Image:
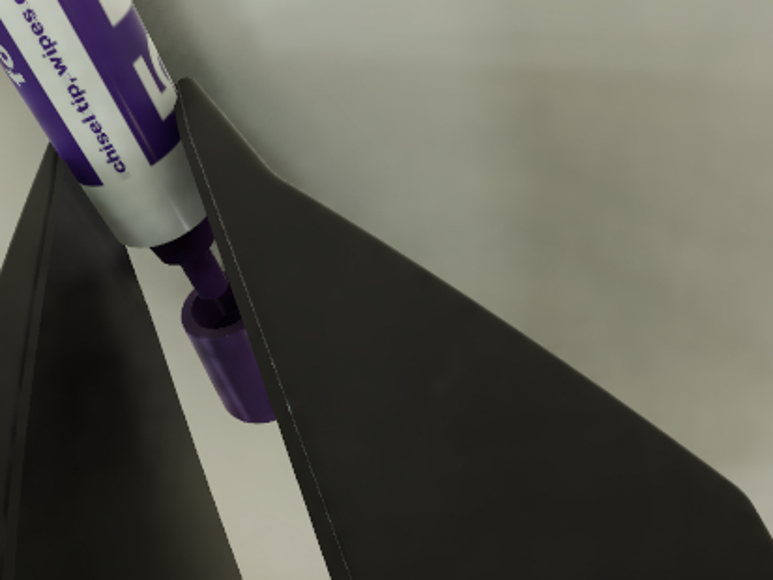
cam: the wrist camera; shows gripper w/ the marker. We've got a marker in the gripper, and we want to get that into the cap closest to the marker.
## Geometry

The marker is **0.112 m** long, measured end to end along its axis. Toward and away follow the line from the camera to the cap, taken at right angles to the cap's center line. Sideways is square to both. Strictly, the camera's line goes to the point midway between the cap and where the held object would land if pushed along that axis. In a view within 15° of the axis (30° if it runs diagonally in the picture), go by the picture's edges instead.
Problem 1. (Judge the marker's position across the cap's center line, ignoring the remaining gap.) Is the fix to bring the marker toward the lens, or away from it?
Away from the lens, 3.3 mm.
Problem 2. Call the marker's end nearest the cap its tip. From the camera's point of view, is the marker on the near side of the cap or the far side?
The near side.
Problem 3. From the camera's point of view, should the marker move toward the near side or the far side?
Toward the far side.
